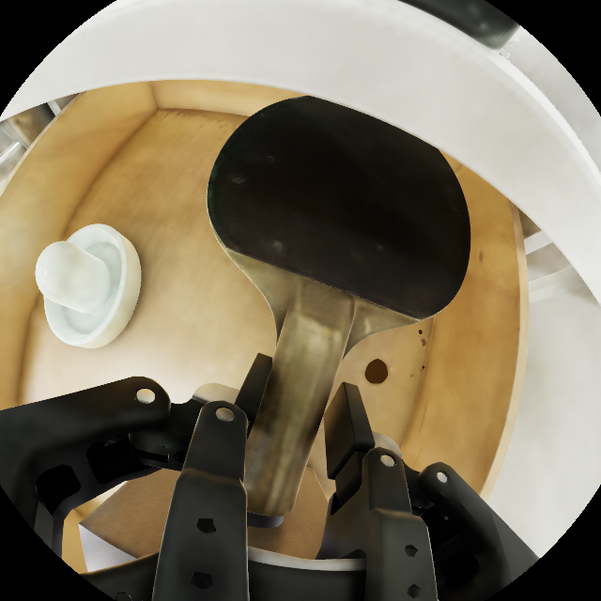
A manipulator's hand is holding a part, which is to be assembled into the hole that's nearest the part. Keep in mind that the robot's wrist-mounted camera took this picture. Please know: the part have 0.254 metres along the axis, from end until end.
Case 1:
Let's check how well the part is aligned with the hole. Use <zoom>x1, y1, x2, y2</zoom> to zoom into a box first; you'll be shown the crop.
<zoom>70, 230, 400, 560</zoom>
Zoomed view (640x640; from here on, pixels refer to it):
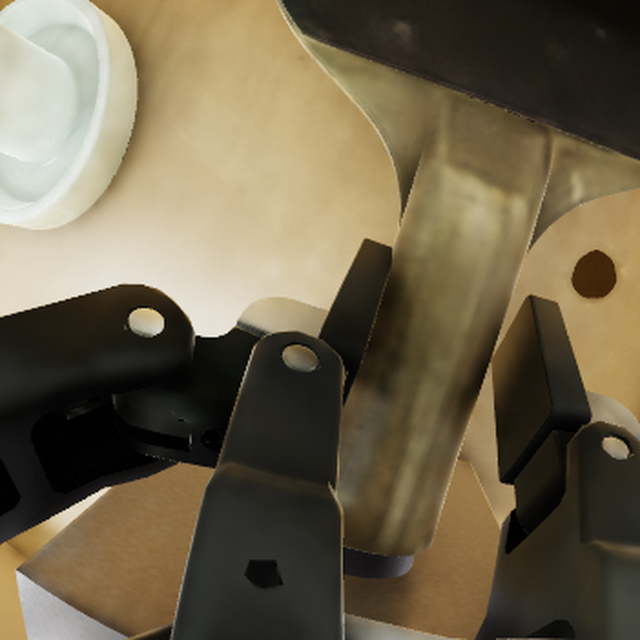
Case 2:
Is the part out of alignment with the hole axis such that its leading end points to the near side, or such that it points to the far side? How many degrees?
far side, 0.4°
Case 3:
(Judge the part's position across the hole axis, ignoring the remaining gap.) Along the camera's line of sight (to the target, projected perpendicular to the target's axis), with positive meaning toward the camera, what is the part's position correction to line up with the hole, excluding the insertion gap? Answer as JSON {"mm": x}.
{"mm": -2}
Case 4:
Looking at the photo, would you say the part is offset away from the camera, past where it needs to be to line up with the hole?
No
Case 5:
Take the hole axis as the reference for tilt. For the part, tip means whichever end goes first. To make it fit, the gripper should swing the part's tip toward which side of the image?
Right
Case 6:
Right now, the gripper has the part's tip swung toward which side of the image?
Left
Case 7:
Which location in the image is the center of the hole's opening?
(341, 538)
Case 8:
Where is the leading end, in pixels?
(359, 521)
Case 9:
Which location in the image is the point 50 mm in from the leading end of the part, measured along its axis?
(427, 334)
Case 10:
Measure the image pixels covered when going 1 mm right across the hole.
4.2
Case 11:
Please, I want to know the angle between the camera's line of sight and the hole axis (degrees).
53.9°
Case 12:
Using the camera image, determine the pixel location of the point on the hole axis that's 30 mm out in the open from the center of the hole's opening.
(373, 439)
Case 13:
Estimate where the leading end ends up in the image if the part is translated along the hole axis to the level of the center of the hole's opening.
(351, 546)
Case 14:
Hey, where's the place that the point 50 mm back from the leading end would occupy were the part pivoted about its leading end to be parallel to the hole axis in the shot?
(419, 331)
